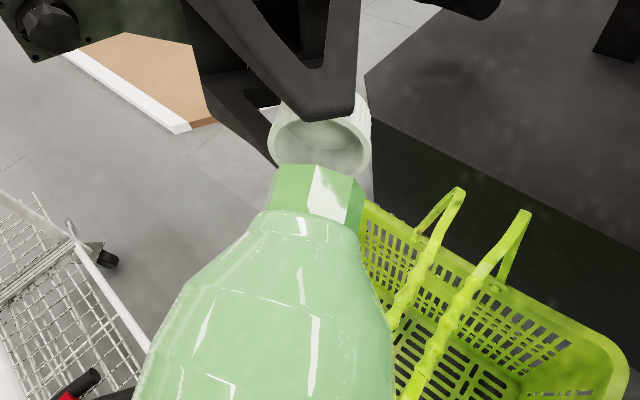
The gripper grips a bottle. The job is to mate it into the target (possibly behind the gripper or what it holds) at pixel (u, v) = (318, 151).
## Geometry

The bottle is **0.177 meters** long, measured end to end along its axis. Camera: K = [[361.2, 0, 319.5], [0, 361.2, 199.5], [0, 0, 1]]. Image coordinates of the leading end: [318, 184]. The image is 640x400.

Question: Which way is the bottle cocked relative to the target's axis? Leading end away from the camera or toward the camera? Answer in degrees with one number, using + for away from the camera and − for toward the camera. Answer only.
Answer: -16
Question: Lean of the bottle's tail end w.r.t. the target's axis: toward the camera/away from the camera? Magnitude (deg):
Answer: Away, 16°
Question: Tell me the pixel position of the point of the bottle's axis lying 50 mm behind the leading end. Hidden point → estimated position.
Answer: [273, 374]
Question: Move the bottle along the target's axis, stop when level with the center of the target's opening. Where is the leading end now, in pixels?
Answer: [325, 146]
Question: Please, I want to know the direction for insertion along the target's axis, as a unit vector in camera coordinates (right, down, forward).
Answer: [0.13, -0.82, 0.55]
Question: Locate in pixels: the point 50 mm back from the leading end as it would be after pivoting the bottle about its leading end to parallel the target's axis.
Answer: [286, 378]
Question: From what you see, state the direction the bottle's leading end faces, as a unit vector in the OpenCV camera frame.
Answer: [0.22, -0.93, 0.30]
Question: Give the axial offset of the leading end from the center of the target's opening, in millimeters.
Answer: 14.4 mm
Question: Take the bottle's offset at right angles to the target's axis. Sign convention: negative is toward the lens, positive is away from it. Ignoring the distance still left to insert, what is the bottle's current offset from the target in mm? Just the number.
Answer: -3.0
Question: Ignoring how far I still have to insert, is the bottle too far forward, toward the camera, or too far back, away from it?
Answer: It's too far forward.
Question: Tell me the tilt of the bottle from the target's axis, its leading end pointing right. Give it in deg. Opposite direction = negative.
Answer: 4
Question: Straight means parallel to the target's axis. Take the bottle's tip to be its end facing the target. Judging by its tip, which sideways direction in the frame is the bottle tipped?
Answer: Right
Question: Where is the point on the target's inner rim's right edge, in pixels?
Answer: [363, 159]
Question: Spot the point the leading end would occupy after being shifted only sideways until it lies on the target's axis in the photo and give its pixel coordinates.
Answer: [312, 189]
